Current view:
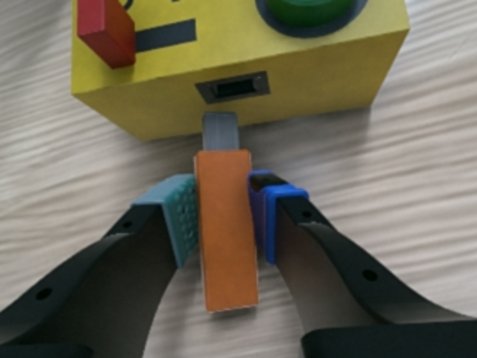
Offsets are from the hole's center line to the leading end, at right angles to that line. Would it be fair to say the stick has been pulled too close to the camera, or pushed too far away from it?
pushed

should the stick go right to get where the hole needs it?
yes

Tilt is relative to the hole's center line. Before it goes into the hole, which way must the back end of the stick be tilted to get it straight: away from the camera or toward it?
The back end must be tilted 13° toward the camera.
